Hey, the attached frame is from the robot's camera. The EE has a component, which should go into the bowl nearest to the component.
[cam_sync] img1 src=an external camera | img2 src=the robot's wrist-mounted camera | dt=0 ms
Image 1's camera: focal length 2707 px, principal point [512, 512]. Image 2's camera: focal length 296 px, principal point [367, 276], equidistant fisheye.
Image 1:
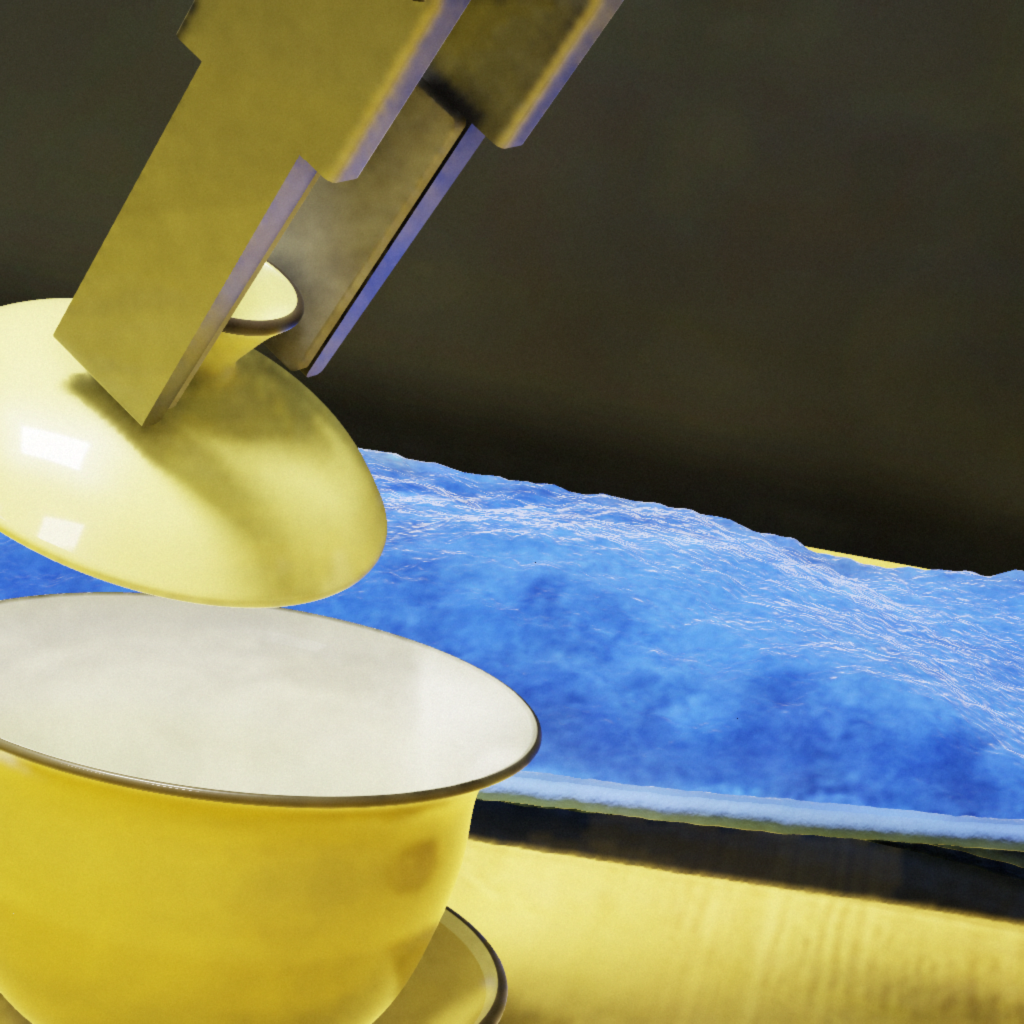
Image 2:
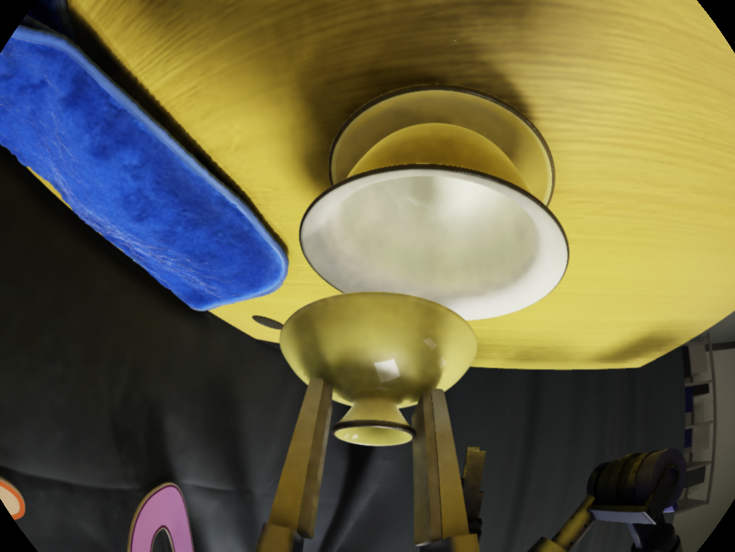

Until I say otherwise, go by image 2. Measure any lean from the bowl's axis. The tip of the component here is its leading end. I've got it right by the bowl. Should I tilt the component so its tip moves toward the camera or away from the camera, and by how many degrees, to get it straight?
Tip toward the camera, 18°

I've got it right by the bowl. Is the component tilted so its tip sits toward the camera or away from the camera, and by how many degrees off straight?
Tip away from the camera, 18°

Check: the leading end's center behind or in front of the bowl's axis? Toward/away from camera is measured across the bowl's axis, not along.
behind

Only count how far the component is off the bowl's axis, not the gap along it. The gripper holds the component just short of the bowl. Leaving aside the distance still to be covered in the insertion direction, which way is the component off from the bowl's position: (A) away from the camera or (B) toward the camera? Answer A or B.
A

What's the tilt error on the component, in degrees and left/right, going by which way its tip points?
8° left

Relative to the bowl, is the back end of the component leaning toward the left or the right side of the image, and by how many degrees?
Toward the right side, 8 degrees
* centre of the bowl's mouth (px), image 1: [226, 686]
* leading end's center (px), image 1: [143, 459]
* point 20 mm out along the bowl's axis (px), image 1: [244, 550]
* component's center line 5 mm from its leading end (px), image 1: [154, 431]
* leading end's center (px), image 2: [377, 356]
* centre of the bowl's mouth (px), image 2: [431, 271]
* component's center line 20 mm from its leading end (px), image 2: [375, 405]
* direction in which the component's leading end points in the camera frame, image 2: [0.06, -0.70, 0.71]
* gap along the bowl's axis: 26 mm
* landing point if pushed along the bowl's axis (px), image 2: [388, 296]
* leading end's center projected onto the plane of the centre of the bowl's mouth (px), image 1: [123, 625]

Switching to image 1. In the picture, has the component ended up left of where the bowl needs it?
Yes

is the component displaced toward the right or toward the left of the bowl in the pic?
toward the left
